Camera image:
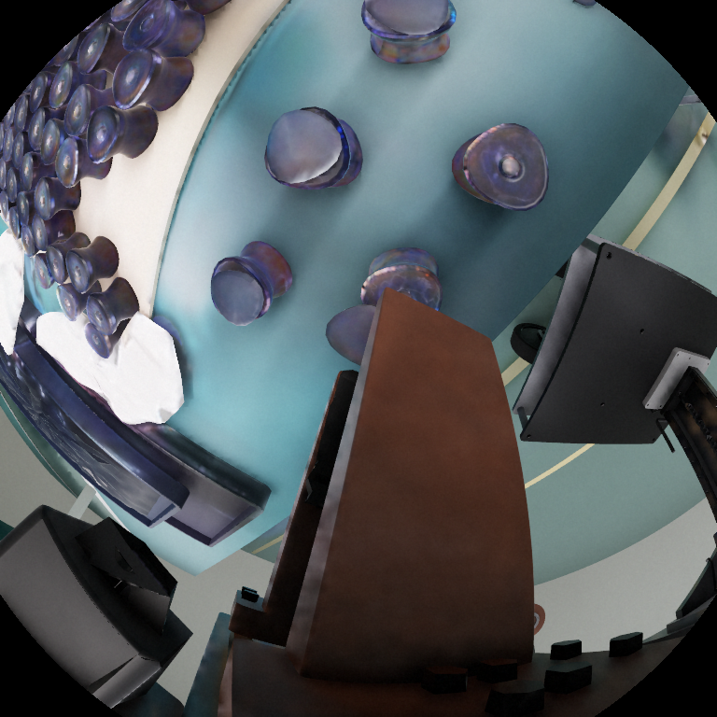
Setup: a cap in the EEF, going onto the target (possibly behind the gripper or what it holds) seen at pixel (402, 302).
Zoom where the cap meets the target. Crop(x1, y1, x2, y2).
crop(230, 220, 480, 470)
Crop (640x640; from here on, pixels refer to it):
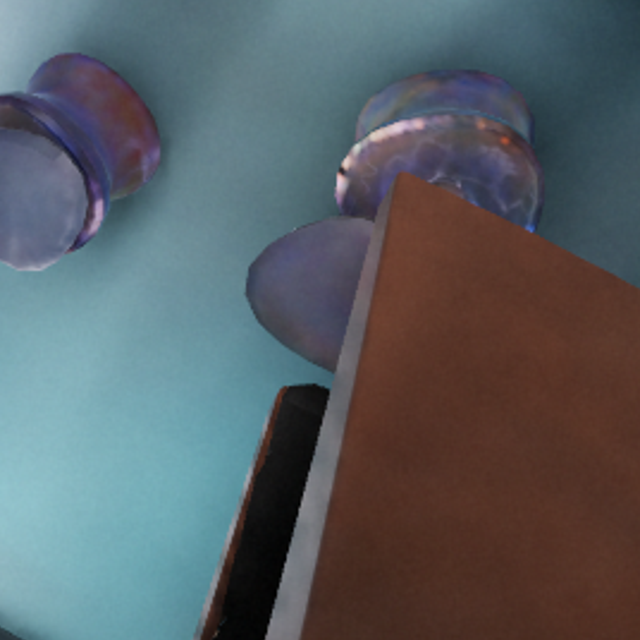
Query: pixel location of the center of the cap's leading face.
(349, 299)
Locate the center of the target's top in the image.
(441, 211)
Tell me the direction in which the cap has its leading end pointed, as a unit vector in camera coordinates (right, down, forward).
[0.26, -0.66, 0.71]
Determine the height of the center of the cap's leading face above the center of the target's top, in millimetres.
13.7
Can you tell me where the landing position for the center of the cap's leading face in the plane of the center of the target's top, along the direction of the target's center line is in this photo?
(366, 237)
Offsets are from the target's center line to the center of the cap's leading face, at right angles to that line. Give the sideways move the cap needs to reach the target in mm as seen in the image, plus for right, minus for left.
+7.7 mm
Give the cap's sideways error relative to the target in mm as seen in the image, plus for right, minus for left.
-7.7 mm
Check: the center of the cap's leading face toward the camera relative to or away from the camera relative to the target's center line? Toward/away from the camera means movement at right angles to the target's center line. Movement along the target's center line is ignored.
away
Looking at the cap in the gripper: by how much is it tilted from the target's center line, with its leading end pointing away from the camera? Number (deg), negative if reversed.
-8
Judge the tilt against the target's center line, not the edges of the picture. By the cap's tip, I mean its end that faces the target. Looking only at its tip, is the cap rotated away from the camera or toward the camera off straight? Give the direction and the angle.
Toward the camera, 8°
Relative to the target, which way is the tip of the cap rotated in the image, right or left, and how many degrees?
Right, 5 degrees
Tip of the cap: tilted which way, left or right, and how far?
5° to the right
